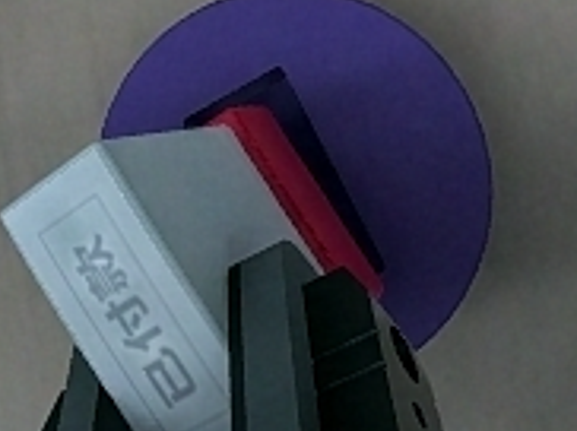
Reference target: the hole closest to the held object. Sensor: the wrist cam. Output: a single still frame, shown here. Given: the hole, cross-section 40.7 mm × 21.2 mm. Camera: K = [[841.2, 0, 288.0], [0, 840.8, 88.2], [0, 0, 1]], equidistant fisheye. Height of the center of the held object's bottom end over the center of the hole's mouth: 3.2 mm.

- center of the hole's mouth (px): (281, 193)
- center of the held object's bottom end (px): (282, 223)
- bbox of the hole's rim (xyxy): [181, 64, 387, 319]
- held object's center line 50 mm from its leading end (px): (185, 287)
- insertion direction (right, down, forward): [0.22, 0.03, 0.97]
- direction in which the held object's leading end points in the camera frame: [0.22, 0.00, 0.98]
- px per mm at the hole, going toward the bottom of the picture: 5.6
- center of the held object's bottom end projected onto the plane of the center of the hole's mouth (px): (286, 221)
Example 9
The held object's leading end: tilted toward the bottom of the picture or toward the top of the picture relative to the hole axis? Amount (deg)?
up, 2 degrees
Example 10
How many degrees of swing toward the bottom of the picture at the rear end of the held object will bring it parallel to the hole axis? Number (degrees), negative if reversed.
-2
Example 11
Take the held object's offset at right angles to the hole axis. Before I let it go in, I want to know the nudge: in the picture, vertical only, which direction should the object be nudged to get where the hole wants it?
Up
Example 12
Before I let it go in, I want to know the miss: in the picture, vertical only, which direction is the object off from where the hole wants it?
Down
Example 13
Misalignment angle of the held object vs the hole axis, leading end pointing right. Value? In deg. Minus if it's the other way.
0
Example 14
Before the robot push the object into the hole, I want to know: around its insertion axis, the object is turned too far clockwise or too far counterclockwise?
Too far counterclockwise
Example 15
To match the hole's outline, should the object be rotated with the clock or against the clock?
with
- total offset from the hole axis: 5 mm
